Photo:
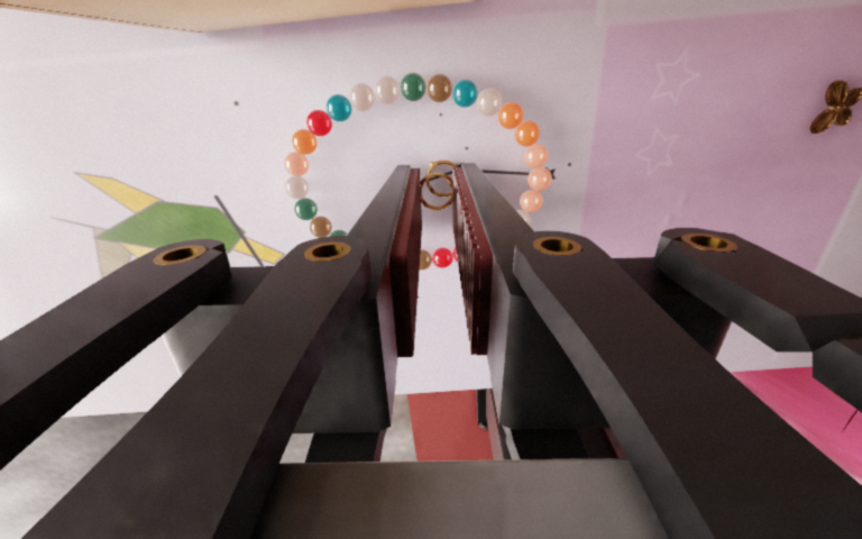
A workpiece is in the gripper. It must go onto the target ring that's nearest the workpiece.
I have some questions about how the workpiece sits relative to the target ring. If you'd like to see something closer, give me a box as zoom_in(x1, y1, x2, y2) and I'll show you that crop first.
zoom_in(380, 130, 500, 250)
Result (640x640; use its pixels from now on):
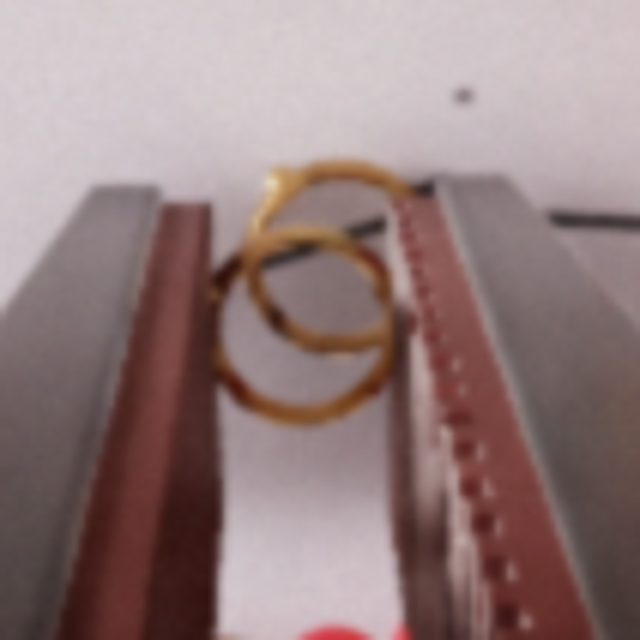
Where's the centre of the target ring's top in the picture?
(336, 258)
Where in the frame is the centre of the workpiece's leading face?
(308, 320)
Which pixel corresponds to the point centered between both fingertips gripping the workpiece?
(303, 373)
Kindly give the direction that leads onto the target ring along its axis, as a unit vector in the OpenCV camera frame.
[-0.01, -0.48, 0.88]
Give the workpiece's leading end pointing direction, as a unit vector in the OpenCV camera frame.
[0.00, -0.46, 0.89]
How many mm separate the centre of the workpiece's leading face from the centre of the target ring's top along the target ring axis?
Can't tell exactly when looking along the axis: about 0 to 11 mm. A side view would settle it.
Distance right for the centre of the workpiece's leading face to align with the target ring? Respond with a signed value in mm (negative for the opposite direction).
+2.2
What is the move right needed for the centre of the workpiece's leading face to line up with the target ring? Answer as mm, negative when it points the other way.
+2.2
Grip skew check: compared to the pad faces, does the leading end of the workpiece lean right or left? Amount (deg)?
Unclear from this view: somewhere between 22° left and 15° right. I'd look again from closer, or from another side.
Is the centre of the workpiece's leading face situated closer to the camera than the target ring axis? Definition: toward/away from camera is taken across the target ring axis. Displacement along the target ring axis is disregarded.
No
